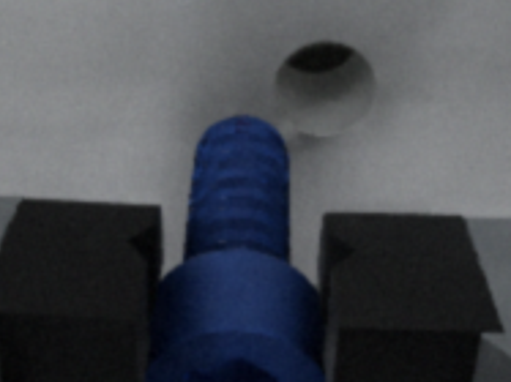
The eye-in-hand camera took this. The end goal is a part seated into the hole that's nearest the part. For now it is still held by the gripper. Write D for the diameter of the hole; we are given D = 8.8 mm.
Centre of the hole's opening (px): (325, 90)
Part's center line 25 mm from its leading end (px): (236, 360)
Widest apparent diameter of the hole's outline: 101 px
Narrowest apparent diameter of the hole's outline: 91 px
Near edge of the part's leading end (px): (238, 114)
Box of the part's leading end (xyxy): [195, 115, 289, 193]
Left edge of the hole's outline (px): (274, 94)
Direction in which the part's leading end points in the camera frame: [-0.01, -0.64, 0.77]
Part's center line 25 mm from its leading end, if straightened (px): (243, 329)
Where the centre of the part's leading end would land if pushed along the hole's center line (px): (242, 137)
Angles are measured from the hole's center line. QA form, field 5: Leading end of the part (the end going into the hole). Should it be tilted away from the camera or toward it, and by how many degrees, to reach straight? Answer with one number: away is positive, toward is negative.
6°
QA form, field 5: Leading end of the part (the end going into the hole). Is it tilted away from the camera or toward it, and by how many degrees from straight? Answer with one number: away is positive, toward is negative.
-6°
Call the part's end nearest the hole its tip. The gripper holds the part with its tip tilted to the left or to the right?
The tip is tilted to the right.
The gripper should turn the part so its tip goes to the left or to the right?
So the tip goes to the left.
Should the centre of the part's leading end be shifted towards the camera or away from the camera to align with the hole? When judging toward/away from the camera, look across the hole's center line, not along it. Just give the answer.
Towards
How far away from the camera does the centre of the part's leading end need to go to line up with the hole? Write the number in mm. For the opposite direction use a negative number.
-4.0
